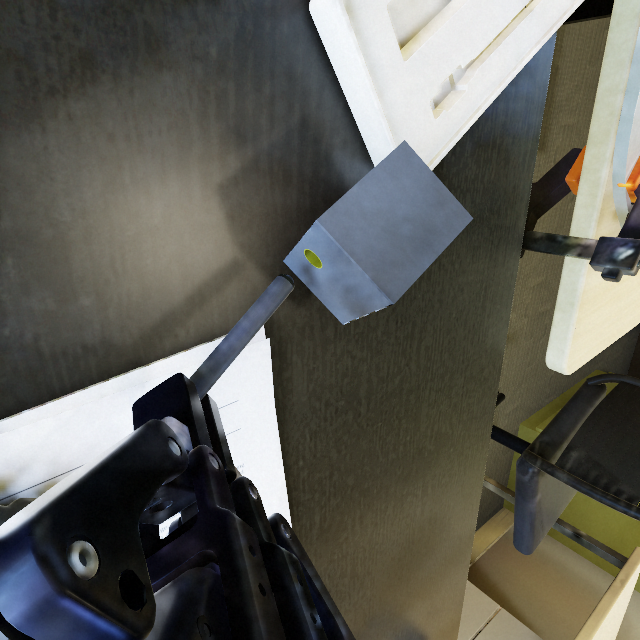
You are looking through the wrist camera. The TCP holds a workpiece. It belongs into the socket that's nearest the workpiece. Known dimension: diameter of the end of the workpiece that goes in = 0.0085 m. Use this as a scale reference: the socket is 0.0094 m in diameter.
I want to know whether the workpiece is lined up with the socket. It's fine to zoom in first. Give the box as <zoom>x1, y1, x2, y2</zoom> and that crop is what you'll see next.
<zoom>250, 240, 370, 360</zoom>
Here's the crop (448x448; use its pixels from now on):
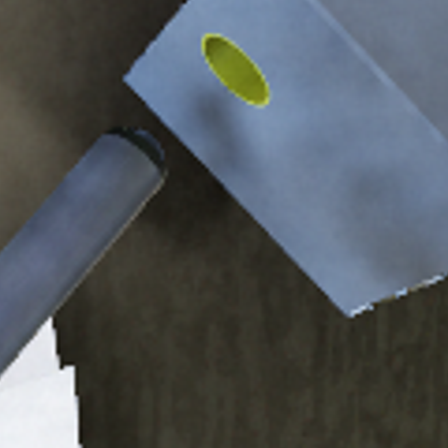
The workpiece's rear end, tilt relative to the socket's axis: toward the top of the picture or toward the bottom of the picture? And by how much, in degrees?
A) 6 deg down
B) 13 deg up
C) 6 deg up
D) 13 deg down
A
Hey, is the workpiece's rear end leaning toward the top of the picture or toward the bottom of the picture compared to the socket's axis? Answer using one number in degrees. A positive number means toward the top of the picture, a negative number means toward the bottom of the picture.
-6
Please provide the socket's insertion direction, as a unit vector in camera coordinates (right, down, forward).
[0.67, -0.68, 0.32]
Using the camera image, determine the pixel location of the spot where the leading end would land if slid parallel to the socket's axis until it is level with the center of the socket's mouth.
(214, 77)
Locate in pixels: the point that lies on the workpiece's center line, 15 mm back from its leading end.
(67, 235)
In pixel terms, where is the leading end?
(149, 138)
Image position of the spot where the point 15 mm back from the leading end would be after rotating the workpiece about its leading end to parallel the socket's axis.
(54, 228)
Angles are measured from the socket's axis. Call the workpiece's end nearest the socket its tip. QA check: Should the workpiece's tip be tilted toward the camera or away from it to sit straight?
The tip should be tilted 5° toward the camera.
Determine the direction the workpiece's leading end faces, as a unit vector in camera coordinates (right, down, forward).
[0.56, -0.73, 0.39]
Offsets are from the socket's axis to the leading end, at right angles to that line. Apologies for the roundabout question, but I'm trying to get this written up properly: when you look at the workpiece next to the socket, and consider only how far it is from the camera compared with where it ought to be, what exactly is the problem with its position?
It's too far from the camera
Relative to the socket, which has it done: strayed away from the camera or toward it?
away
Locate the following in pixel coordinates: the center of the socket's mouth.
(235, 70)
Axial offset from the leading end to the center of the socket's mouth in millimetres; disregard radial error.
10.6 mm
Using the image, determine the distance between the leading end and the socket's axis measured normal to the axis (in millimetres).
6.0
